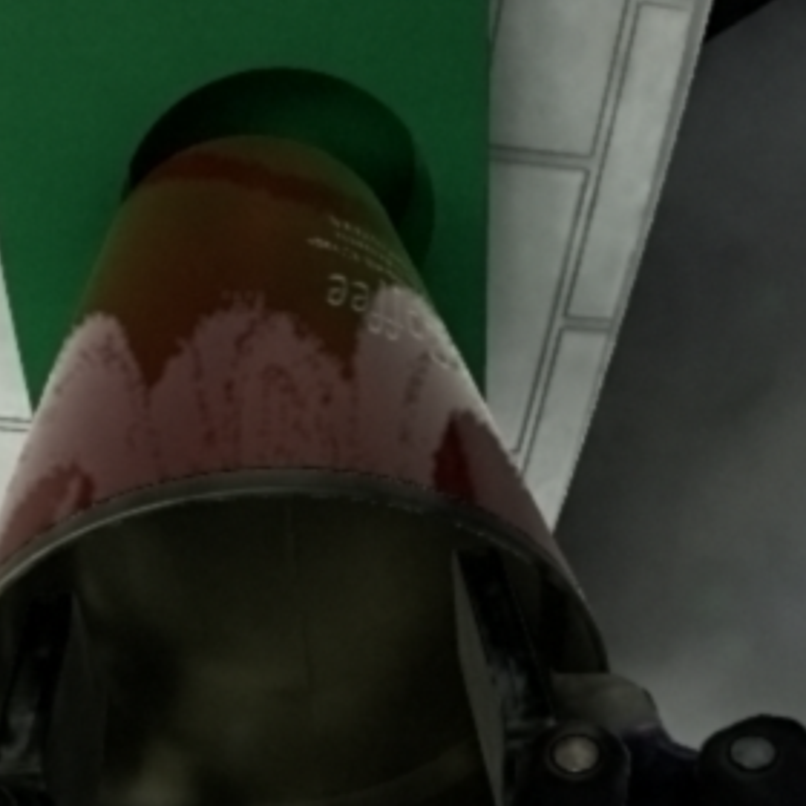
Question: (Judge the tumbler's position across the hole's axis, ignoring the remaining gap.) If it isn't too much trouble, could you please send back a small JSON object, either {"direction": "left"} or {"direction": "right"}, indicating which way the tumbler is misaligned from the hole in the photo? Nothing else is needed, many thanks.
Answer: {"direction": "left"}

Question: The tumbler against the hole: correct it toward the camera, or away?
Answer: toward the camera
